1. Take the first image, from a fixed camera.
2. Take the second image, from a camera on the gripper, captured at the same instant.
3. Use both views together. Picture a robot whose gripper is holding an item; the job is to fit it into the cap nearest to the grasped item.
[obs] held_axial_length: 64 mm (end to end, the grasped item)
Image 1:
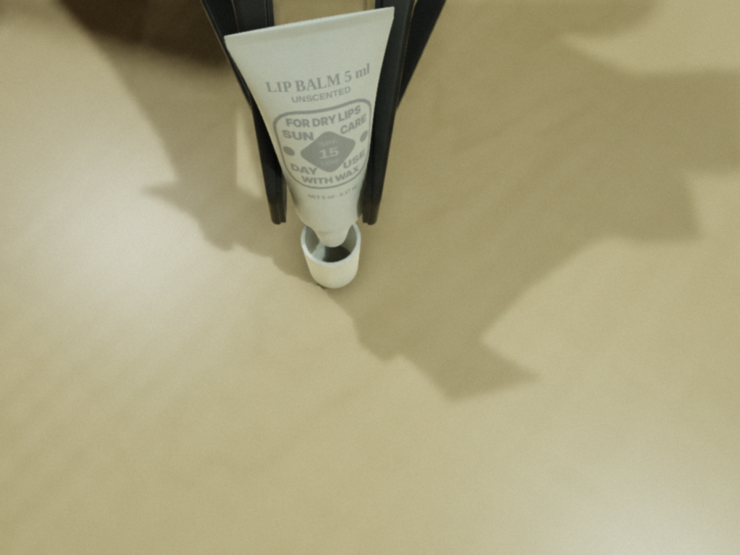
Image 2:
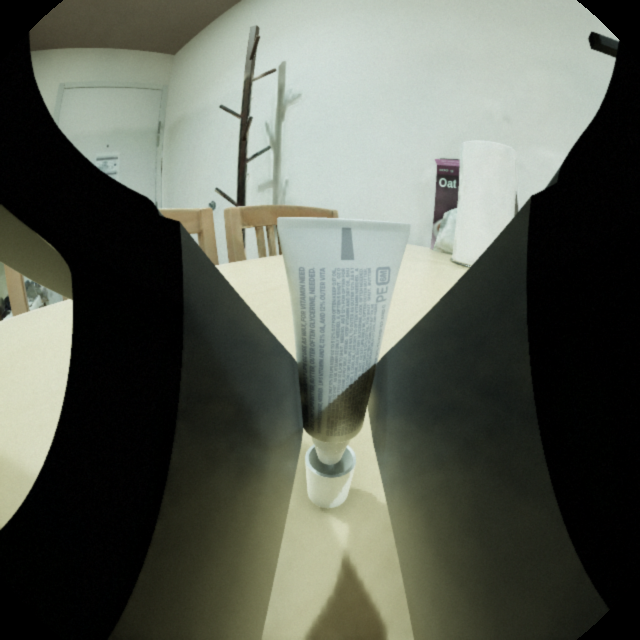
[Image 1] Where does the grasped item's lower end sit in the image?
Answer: (332, 236)
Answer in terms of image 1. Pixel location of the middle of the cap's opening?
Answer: (330, 238)
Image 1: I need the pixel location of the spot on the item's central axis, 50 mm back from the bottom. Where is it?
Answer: (318, 90)
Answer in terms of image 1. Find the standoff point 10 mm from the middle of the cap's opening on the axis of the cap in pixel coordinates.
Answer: (328, 220)
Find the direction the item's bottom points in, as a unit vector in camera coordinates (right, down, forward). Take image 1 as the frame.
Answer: [-0.02, 0.42, 0.91]
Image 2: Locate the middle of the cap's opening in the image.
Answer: (330, 457)
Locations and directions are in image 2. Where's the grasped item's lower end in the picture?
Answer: (329, 456)
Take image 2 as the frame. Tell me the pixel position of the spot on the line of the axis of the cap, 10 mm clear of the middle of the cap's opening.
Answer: (333, 434)
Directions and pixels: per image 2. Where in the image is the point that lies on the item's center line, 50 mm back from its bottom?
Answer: (342, 291)
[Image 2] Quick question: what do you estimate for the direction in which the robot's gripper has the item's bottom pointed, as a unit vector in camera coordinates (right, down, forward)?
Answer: [-0.03, 0.90, 0.44]
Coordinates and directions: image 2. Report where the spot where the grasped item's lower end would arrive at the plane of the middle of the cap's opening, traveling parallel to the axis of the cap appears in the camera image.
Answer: (329, 458)
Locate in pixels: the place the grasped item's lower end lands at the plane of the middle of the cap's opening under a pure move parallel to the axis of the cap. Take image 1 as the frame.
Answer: (332, 237)
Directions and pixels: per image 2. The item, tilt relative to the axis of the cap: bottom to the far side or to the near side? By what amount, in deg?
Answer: far side, 4°
